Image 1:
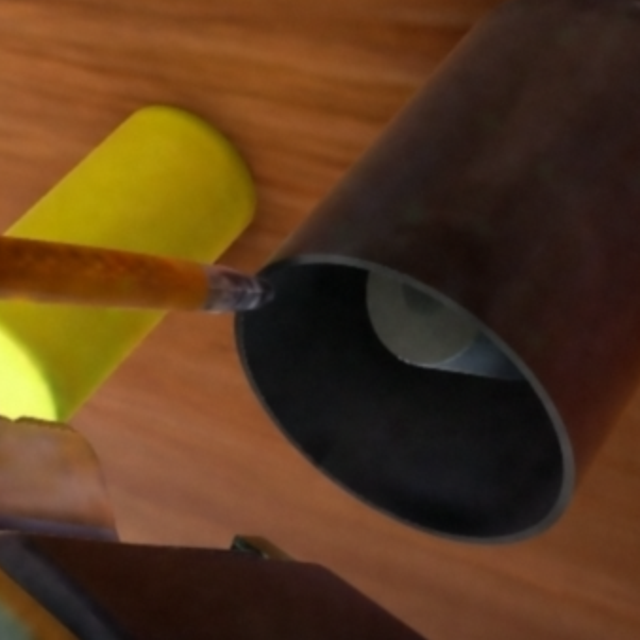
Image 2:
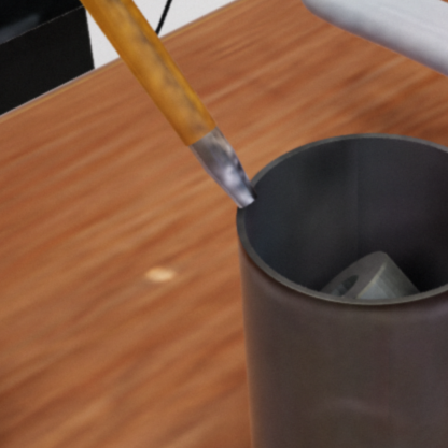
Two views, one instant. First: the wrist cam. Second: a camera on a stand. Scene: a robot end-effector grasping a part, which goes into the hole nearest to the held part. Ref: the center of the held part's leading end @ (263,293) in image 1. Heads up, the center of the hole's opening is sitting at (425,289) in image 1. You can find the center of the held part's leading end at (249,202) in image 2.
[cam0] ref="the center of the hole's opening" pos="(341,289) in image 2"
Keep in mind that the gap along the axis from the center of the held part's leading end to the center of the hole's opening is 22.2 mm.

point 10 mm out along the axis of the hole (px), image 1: (370,278)

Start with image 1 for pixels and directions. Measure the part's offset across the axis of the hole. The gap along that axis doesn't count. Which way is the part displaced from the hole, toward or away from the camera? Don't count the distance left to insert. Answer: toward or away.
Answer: away

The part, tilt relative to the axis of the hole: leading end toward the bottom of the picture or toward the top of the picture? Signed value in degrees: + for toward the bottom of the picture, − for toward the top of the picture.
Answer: -3

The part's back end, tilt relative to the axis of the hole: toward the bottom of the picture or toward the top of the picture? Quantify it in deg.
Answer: down, 3°
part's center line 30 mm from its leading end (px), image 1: (78,275)
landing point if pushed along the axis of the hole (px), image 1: (388,316)
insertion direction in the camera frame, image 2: [0.65, 0.72, 0.22]
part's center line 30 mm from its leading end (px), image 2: (137,43)
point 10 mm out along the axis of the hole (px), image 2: (302,245)
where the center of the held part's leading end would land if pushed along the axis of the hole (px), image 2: (340,304)
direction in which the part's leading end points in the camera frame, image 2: [0.57, 0.80, 0.21]

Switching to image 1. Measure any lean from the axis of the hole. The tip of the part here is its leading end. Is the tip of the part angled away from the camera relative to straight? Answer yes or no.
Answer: yes

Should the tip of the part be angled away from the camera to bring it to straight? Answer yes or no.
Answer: no

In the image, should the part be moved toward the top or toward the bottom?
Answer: Top

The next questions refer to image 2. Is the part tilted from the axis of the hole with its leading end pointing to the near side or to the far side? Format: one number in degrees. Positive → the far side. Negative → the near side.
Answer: -1

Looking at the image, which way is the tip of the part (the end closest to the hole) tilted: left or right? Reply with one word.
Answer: left

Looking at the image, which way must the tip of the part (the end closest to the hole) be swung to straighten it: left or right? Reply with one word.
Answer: right
